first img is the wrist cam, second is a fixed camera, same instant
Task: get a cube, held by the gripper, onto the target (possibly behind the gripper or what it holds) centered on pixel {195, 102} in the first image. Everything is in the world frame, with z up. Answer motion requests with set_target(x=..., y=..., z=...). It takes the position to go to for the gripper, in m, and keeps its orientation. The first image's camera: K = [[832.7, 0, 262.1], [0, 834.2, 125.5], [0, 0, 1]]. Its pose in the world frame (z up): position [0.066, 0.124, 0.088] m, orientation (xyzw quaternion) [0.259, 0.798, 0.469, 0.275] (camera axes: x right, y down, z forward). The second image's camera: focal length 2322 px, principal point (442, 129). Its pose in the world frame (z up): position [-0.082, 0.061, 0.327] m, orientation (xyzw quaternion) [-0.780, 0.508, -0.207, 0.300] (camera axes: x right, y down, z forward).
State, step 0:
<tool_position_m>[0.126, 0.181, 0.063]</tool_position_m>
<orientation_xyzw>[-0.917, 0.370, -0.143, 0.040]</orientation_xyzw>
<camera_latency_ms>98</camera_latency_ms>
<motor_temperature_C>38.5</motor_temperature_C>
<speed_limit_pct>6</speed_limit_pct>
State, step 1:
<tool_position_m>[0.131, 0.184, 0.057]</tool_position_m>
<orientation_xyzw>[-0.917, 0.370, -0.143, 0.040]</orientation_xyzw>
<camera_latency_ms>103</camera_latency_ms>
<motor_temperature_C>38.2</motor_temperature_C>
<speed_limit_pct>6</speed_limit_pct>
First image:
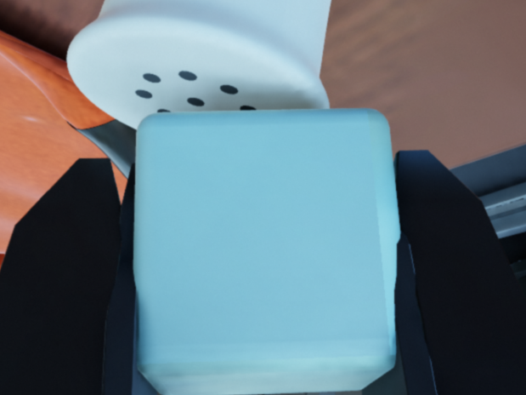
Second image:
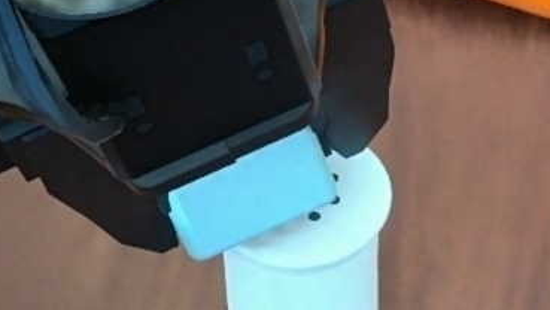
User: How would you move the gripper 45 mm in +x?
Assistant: set_target(x=0.176, y=0.184, z=0.057)

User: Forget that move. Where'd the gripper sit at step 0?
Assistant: [0.126, 0.181, 0.063]

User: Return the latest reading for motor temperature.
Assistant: 38.2 C

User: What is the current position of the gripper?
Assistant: [0.131, 0.184, 0.057]

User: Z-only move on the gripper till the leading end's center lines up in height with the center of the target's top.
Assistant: set_target(x=0.131, y=0.184, z=0.054)
